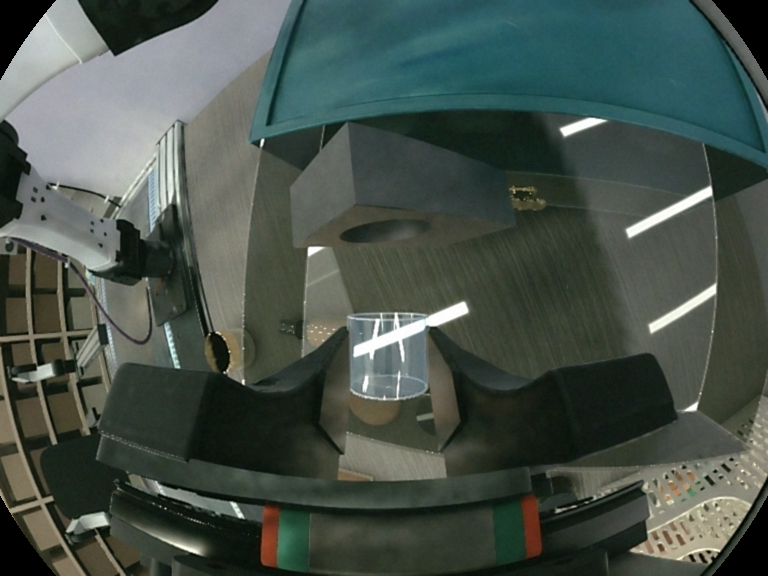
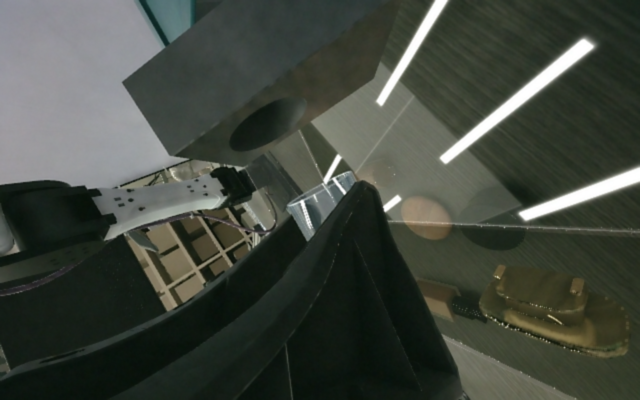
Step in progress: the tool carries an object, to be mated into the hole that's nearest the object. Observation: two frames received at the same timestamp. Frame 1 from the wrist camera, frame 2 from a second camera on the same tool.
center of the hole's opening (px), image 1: (386, 232)
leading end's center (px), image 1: (388, 315)
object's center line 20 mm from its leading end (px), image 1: (388, 357)
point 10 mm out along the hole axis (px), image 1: (388, 254)
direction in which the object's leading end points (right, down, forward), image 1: [0.00, -1.00, 0.01]
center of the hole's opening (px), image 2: (269, 126)
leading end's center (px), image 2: (318, 187)
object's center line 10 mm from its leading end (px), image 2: (327, 204)
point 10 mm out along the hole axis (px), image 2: (281, 144)
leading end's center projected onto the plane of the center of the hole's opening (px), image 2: (281, 128)
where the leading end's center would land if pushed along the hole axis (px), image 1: (378, 238)

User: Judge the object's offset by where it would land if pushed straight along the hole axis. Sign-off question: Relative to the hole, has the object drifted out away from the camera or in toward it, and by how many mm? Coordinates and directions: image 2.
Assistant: Out away from the camera, 10.2 mm

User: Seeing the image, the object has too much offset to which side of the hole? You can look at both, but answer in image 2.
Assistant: The right

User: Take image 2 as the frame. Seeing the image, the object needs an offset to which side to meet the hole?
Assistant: The left

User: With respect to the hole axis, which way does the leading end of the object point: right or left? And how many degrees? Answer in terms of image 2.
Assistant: 4° right

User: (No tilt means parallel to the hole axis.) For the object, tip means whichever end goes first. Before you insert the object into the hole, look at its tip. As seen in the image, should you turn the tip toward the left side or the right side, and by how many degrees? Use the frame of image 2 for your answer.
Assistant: The left side, 4 degrees

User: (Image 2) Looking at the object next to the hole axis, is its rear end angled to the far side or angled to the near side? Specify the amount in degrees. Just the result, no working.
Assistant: 6° to the far side

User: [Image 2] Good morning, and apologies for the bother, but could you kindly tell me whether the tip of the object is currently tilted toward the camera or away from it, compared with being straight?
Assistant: Toward

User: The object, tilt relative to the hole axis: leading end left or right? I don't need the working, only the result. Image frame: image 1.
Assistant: right

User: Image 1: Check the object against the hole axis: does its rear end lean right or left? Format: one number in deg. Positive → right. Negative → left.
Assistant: -7
